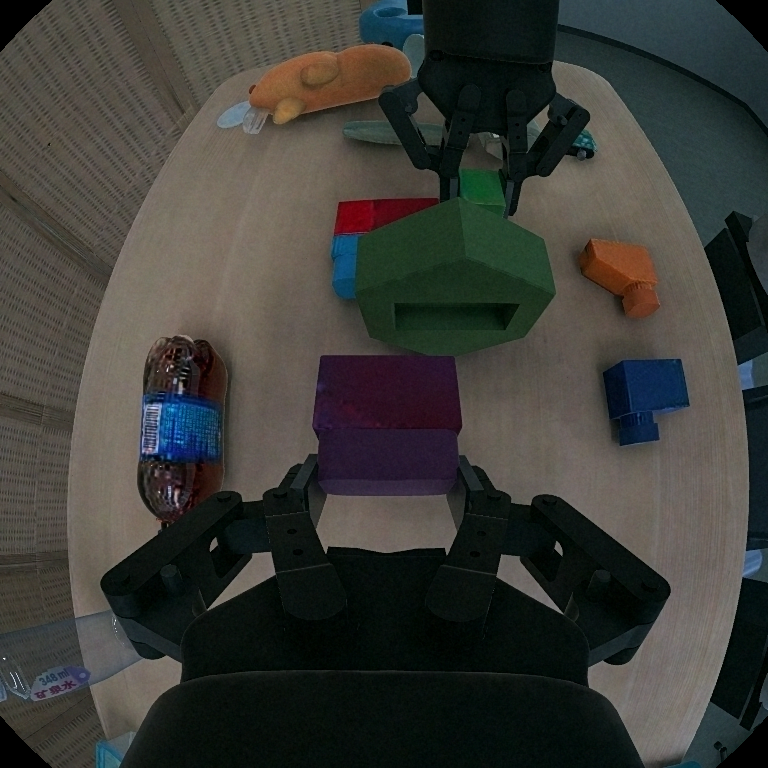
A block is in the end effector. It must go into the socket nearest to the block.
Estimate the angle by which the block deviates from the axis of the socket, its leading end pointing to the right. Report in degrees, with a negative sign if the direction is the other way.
-3
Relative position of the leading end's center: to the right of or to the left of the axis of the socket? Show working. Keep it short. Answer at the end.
Leading end at (387, 372), socket at (453, 317)
Gap along the axis ≈ 31.6 mm
Pushed straight in, it lands at (388, 314)
Its miss has a component of 65.3 px to the left
Scale that way ≈ 1.9 px/mm
Offset = 65.3 / 1.9 = 34.4 mm
=> left
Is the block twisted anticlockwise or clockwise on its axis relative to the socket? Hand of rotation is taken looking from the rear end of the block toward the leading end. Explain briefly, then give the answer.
Across its leading end, its midline runs from (325, 372) to (449, 372)
Matched to the socket, that would run from (326, 375) to (450, 369)
So it's rolled about 5° clockwise
=> clockwise
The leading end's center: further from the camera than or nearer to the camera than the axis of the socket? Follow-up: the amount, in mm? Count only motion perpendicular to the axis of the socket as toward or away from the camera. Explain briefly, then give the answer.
Leading end at (387, 372), socket at (453, 317)
Gap along the axis ≈ 31.6 mm
Pushed straight in, it lands at (388, 314)
Its miss has a component of 4.0 px nearer to the camera
Scale that way ≈ 0.82 px/mm
Offset = 4.0 / 0.82 = 4.9 mm
=> 4.9 mm nearer
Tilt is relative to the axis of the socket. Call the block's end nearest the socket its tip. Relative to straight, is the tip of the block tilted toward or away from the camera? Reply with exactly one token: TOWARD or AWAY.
AWAY
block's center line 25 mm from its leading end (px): (387, 418)
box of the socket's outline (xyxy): [390, 303, 520, 330]
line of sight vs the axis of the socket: 65°
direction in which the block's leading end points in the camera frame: [0.00, -0.86, 0.51]
